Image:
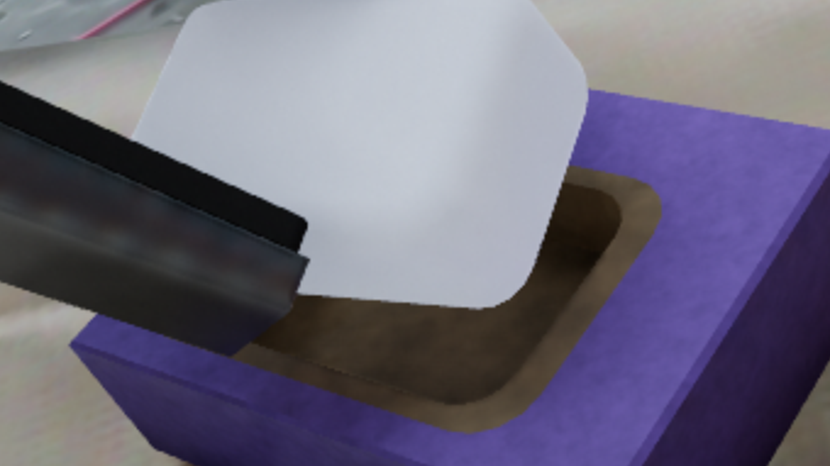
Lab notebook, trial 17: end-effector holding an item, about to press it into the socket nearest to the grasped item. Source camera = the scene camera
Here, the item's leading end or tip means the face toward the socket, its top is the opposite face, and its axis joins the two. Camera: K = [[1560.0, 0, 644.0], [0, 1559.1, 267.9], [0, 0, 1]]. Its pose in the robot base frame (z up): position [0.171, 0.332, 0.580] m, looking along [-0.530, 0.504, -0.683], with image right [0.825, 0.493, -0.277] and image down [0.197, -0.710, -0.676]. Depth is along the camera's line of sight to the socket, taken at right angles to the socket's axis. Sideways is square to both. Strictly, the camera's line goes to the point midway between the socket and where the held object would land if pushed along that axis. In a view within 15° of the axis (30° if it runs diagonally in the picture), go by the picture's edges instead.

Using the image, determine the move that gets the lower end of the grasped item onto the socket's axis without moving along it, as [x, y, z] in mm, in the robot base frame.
[0.3, -3.8, 0.0]
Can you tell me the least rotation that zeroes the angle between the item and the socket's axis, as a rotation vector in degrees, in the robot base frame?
[-16, 1, 0]
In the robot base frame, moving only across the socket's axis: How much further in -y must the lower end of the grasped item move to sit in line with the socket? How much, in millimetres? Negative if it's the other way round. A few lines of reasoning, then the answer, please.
Move right ≈ -3.0 mm, along [0.56, 0.83, 0.00]
Move away from the camera ≈ -2.3 mm, along [-0.83, 0.56, 0.00]
y: -3.0 × 0.83 + -2.3 × 0.56 = -3.8 mm
Answer: 3.8
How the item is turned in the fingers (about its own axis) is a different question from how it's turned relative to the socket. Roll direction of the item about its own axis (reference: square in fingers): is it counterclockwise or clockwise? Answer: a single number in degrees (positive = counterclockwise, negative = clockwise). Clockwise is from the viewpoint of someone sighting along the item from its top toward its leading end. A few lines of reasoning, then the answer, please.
Across its leading end, its midline runs from (348, 304) to (435, 76)
Square in the fingers, that would run from (350, 304) to (433, 76)
So it's rolled about 1° clockwise
Answer: -1
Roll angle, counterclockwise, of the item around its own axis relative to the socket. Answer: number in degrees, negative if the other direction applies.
9
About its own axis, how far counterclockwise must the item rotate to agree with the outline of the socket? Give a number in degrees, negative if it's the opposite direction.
-9
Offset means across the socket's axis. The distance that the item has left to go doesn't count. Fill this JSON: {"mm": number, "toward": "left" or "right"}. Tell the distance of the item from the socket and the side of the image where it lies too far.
{"mm": 3.0, "toward": "right"}
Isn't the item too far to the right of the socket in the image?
Yes
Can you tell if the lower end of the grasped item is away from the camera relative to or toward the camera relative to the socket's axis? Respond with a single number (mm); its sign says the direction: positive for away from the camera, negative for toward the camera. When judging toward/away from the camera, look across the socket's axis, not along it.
2.3
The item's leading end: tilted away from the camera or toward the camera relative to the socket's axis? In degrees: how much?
8 deg away
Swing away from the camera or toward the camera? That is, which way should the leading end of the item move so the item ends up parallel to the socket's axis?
toward
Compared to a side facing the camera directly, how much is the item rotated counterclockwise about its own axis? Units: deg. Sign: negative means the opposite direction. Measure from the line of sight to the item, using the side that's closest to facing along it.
31
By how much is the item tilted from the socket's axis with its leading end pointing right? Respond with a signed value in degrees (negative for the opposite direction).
14
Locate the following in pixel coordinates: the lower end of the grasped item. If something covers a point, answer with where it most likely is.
(393, 186)
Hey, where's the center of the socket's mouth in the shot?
(396, 258)
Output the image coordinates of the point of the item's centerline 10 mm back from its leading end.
(332, 130)
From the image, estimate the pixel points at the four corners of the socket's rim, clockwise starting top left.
(326, 132), (642, 198), (485, 417), (163, 314)
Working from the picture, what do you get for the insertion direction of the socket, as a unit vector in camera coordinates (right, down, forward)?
[0.28, 0.68, 0.68]
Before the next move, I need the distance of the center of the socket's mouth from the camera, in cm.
15.1 cm
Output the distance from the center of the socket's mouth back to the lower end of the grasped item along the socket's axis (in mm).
5.9
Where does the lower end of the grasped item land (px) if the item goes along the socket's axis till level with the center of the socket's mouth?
(416, 230)
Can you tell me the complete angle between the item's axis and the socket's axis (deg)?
16
